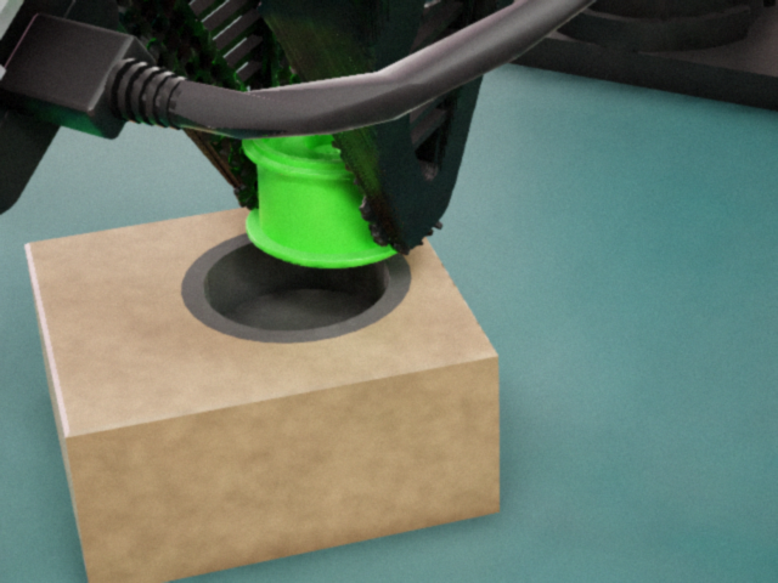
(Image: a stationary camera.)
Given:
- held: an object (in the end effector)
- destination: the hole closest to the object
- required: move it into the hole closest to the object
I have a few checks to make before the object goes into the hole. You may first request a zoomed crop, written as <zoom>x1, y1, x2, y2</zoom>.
<zoom>90, 10, 520, 440</zoom>
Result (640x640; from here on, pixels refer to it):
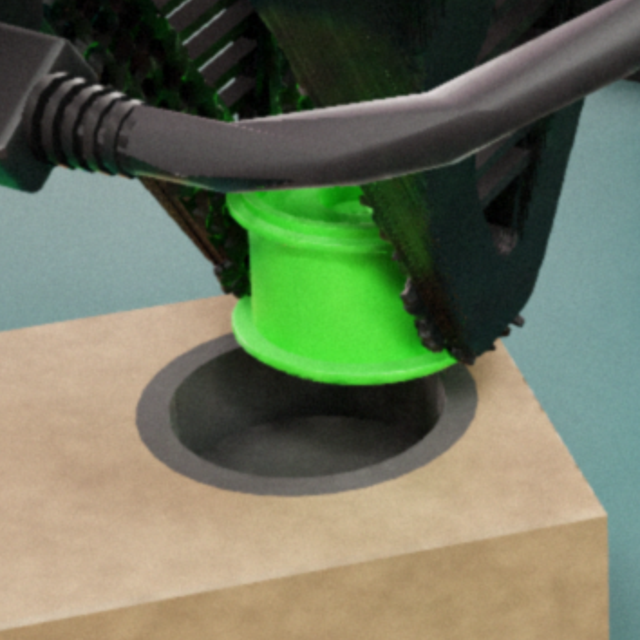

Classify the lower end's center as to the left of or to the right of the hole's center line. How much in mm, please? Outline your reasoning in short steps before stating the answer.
Lower end at (363, 330), hole at (307, 402)
Gap along the axis ≈ 6.1 mm
Pushed straight in, it lands at (366, 370)
Its miss has a component of 61.1 px right
Scale that way ≈ 7.6 px/mm
Offset = 61.1 / 7.6 = 8.0 mm
Answer: right, 8.0 mm

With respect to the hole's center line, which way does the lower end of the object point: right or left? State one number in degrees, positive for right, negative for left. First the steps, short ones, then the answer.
Lower end at (363, 330)
20 mm back along its center line: (360, 191)
If it were straight, that would be at (355, 194)
The difference has a component of 5.2 px right
At about 7.82 px/mm, that's 5.2 / 7.82 = 0.7 mm
Its rear end leans asin(0.7 / 20) = 2° that way, so its lower end points left
Answer: -2

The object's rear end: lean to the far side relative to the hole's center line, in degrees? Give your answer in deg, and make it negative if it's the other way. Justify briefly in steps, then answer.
If it were straight, the object would be seen about 61° from end-on
It's seen about 63° from end-on
Its rear end leans 63 - 61 = 2° to the far side, so its lower end points to the near side
Answer: 2

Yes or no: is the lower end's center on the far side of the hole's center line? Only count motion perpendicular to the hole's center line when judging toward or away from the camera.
yes

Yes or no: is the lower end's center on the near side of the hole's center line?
no

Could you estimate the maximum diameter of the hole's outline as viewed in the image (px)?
277 px

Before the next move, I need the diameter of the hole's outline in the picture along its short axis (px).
142 px

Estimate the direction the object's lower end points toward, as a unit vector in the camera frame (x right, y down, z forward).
[0.01, 0.88, 0.48]
